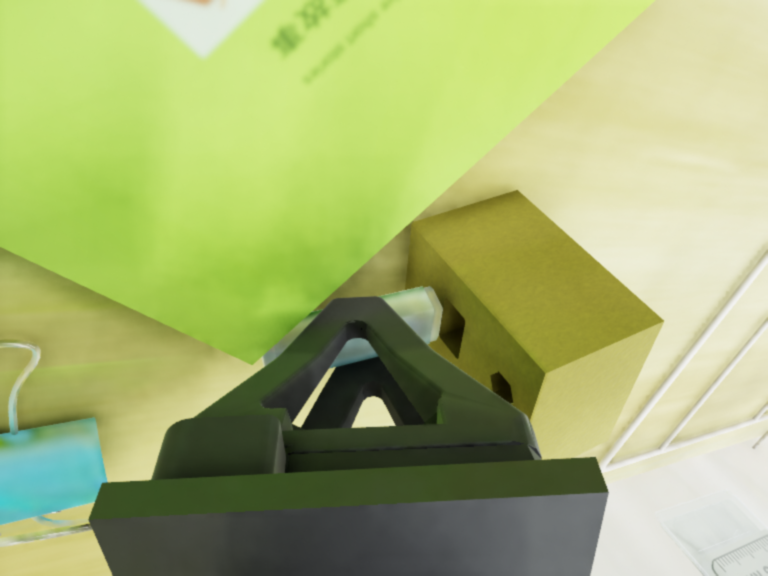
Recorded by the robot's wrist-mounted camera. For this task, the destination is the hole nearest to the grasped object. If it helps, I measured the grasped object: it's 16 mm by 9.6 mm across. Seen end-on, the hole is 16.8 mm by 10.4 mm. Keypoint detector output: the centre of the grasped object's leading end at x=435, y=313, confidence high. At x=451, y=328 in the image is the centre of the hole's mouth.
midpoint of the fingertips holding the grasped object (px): x=364, y=326
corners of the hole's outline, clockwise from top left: x=445, y=296, x=465, y=320, x=458, y=360, x=438, y=336
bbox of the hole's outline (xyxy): [438, 296, 465, 360]
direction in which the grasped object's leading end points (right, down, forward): [0.95, -0.21, 0.24]
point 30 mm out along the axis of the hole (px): x=358, y=364
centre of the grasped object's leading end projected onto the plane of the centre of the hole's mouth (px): x=441, y=310
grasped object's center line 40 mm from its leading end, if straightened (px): x=308, y=360
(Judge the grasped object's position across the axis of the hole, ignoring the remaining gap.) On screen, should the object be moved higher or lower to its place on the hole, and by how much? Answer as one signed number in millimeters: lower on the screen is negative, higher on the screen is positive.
-5.8 mm
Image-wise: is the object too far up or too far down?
Too far up
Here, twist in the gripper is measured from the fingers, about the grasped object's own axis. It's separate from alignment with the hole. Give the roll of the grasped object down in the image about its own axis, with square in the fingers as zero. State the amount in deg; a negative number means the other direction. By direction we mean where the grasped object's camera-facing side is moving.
14.1
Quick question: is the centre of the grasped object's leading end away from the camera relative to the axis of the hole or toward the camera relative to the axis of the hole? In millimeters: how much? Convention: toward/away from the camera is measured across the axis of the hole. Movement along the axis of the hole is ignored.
away, 1.9 mm
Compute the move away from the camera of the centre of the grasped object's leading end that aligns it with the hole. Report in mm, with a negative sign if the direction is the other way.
-1.9
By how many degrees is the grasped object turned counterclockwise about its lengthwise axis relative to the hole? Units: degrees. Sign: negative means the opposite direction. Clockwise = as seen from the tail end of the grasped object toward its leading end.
-4.1
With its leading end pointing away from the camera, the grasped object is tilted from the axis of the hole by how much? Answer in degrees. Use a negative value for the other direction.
-8.2
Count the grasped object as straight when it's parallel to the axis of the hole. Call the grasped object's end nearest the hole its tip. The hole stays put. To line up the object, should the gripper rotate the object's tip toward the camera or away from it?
Rotate the tip 8.2° away from the camera.
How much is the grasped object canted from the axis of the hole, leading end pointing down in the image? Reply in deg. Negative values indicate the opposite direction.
6.7
